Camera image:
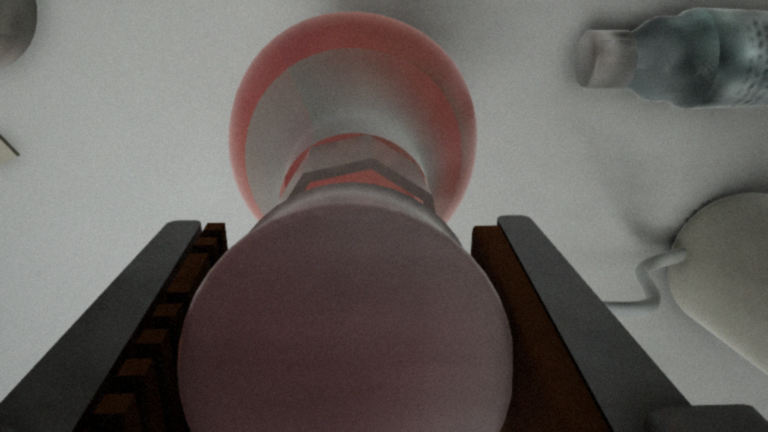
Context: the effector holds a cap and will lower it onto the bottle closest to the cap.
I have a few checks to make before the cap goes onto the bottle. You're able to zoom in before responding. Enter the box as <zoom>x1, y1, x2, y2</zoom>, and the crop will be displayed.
<zoom>140, 12, 560, 432</zoom>
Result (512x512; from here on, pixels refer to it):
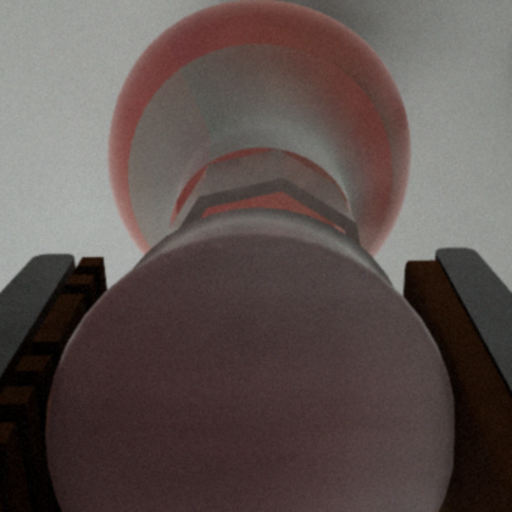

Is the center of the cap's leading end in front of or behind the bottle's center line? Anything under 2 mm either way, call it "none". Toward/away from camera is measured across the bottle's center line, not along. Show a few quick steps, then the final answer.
Leading end at (258, 363), bottle at (264, 283)
Gap along the axis ≈ 9.8 mm
Pushed straight on, it lands at (257, 324)
Its miss has a component of 41.2 px away from the viewer
Scale that way ≈ 8.23 px/mm
Offset = 41.2 / 8.23 = 5.0 mm
Answer: Behind

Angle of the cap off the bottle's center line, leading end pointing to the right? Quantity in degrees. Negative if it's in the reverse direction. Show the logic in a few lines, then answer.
Leading end at (258, 363)
20 mm back along its center line: (253, 430)
If it were straight, that would be at (260, 482)
The difference has a component of 5.1 px to the left
At about 13.43 px/mm, that's 5.1 / 13.43 = 0.4 mm
Its tail end leans asin(0.4 / 20) = 1° that way, so its leading end points to the right
Answer: 1

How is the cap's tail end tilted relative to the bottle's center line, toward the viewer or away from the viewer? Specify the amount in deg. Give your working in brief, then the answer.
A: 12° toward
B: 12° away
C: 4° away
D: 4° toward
Leading end at (258, 363)
20 mm back along its center line: (253, 430)
If it were straight, that would be at (260, 482)
The difference has a component of 49.0 px toward the viewer
At about 11.65 px/mm, that's 49.0 / 11.65 = 4.2 mm
Its tail end leans asin(4.2 / 20) = 12° that way, so its leading end points away from the viewer
Answer: A

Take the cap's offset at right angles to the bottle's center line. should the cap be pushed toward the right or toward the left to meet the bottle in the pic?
toward the right

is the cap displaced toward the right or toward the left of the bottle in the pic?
toward the left

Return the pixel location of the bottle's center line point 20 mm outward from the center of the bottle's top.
(268, 363)

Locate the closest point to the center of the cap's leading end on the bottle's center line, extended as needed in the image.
(266, 317)
